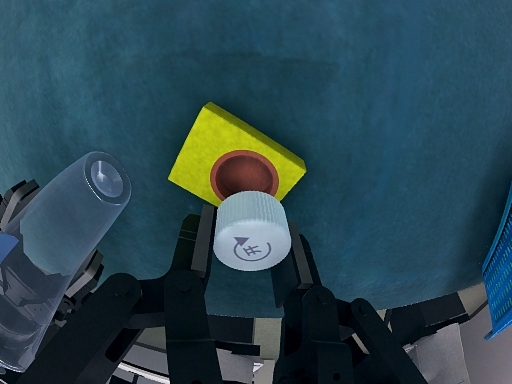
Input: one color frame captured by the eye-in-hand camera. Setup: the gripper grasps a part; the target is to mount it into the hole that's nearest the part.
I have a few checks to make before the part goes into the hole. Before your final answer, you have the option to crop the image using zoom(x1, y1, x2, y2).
zoom(140, 120, 320, 300)
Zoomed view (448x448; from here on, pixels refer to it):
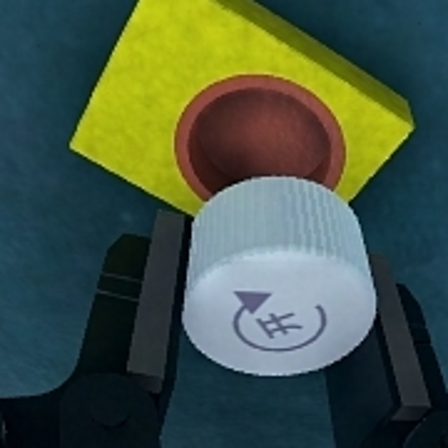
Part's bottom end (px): [274, 246]
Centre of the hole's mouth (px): [258, 154]
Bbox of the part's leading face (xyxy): [187, 174, 360, 304]
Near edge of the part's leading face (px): [289, 175]
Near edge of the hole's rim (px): [269, 89]
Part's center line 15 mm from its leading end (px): [278, 307]
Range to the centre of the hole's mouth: 12.4 cm
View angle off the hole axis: 31.7°
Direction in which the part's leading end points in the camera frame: [-0.06, -0.57, 0.82]
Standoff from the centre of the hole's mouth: 29 mm
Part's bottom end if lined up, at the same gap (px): [240, 237]
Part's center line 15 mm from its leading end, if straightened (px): [266, 305]
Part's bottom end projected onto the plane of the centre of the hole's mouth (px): [286, 161]

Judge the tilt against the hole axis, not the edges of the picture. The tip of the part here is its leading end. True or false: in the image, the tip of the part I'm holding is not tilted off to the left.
False

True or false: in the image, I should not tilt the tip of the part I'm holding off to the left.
True

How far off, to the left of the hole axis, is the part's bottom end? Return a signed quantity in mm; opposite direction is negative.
-6

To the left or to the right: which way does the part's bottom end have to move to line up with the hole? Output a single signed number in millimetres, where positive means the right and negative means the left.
-6

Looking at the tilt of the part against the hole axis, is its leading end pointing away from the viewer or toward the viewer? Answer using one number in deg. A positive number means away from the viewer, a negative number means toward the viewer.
-0.3
